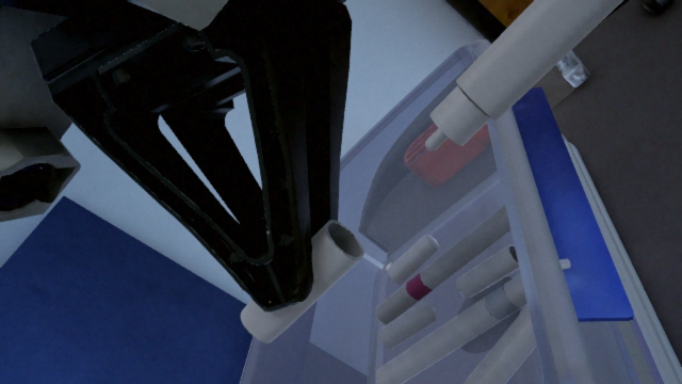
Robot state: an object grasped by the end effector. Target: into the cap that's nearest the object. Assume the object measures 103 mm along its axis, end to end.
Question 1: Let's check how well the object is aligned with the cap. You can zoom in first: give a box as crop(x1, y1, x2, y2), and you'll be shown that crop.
crop(290, 20, 600, 330)
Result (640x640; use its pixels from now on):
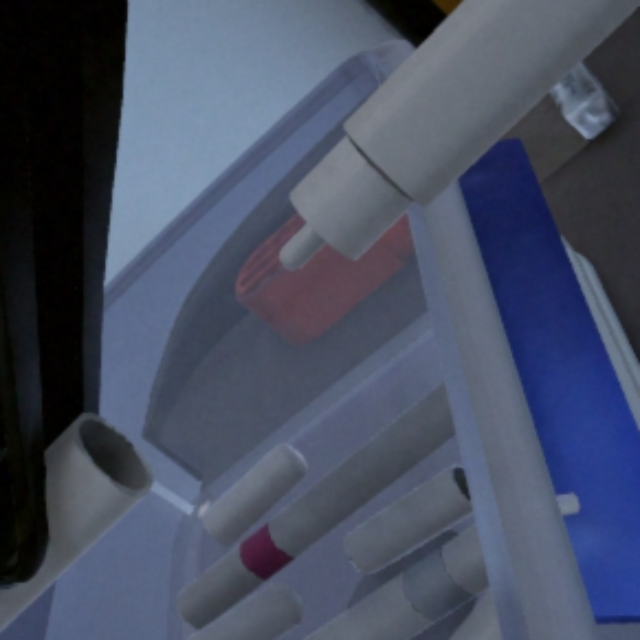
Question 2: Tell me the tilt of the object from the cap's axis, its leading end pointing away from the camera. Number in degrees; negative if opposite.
+1
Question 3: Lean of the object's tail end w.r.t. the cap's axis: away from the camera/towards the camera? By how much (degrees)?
towards, 1 degree
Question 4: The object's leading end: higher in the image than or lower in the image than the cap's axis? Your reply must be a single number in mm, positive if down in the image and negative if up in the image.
-1.8
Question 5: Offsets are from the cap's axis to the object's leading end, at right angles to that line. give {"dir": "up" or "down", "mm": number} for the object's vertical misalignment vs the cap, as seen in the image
{"dir": "up", "mm": 1.8}
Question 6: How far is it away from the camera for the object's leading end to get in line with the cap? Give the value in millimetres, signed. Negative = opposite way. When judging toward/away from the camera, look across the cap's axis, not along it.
+1.3
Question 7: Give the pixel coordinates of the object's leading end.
(283, 265)
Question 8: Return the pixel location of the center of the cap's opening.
(113, 454)
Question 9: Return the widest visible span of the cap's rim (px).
89 px
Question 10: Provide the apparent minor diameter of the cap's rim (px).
38 px
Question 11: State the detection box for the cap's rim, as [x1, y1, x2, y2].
[78, 420, 146, 489]
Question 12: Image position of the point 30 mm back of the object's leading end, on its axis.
(489, 62)
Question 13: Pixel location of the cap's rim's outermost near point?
(99, 468)
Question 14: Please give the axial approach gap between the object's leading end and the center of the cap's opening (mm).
31.8 mm
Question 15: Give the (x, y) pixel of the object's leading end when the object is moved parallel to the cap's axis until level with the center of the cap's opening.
(100, 447)
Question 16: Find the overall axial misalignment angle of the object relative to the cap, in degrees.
1 degree
